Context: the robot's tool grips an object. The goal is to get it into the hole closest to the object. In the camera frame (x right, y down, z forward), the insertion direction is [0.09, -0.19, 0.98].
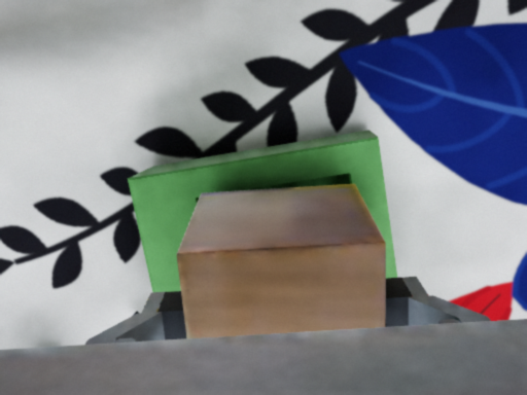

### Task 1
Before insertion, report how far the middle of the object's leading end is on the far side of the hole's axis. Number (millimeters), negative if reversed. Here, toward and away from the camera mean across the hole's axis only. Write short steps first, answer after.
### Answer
Leading end at [282, 259], hole at [284, 260]
Gap along the axis ≈ 6.5 mm
Pushed straight in, it lands at [283, 254]
Its miss has a component of 6.0 px towards the camera
Scale that way ≈ 2.35 px/mm
Offset = 6.0 / 2.35 = 2.6 mm
So: -2.6

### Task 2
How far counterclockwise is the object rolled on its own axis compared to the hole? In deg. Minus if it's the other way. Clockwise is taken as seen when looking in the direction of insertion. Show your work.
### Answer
Across its leading end, its midline runs from [208, 263] to [356, 254]
Matched to the hole, that would run from [209, 270] to [356, 246]
So it's rolled about 7° clockwise
So: -7

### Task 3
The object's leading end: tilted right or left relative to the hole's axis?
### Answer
left

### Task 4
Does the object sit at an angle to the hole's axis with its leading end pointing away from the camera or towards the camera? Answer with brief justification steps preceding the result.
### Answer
If it were straight, the object would be seen about 18° from end-on
It's seen about 24° from end-on
Its rear end leans 24 - 18 = 6° away from the camera, so its leading end points towards the camera
So: towards

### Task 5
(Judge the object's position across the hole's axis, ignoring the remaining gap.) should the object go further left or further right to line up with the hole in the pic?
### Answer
further right
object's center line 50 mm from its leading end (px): [285, 326]
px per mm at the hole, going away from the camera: 2.3
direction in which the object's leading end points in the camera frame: [0.01, -0.31, 0.95]
